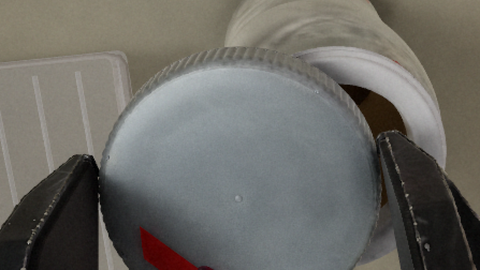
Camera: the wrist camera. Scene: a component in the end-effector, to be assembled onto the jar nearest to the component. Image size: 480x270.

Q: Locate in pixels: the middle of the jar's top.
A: [333, 167]

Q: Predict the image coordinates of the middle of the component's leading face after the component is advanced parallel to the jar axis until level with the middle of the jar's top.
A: [244, 170]

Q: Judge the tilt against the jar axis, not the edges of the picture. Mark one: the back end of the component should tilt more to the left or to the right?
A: right

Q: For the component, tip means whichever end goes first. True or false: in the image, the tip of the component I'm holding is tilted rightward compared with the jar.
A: True

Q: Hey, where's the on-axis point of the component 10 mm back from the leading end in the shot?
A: [238, 199]

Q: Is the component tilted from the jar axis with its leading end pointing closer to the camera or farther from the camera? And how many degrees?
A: Farther, 0.1°

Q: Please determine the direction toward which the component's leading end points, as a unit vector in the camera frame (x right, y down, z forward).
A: [0.01, -0.25, 0.97]

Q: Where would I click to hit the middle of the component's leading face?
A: [243, 178]
